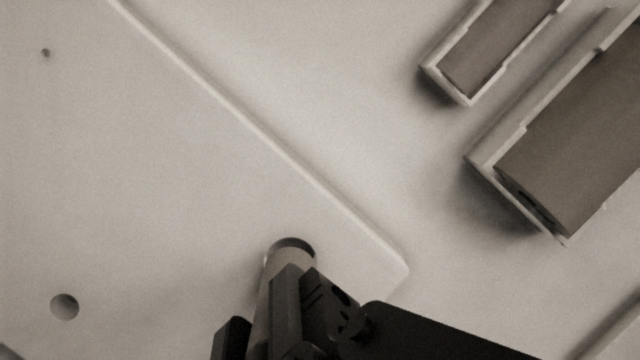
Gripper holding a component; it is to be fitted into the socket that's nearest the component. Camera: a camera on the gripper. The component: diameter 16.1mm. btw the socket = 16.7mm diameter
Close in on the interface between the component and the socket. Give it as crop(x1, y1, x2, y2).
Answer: crop(250, 220, 360, 330)
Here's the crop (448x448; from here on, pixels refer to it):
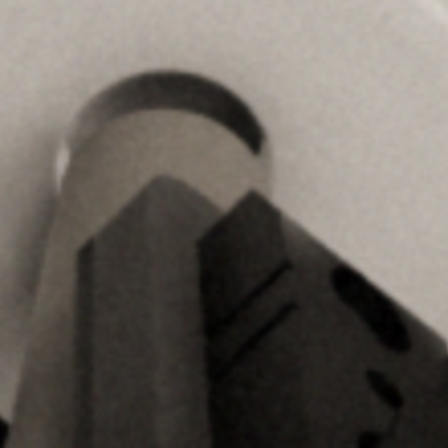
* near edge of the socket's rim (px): (163, 71)
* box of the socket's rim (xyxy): [57, 73, 272, 276]
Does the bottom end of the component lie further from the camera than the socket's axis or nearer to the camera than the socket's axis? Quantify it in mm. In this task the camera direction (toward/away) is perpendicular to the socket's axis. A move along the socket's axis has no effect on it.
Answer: 0 mm
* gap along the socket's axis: 5 mm
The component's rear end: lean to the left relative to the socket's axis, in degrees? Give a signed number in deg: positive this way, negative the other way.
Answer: +4
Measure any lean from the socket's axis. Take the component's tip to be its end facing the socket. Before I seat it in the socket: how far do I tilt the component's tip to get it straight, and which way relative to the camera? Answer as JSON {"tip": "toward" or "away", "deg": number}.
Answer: {"tip": "away", "deg": 8}
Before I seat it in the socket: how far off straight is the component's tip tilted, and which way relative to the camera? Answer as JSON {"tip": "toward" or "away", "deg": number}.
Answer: {"tip": "toward", "deg": 8}
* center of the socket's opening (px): (165, 175)
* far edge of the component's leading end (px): (167, 295)
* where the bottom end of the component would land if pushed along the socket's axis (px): (164, 179)
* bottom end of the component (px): (164, 201)
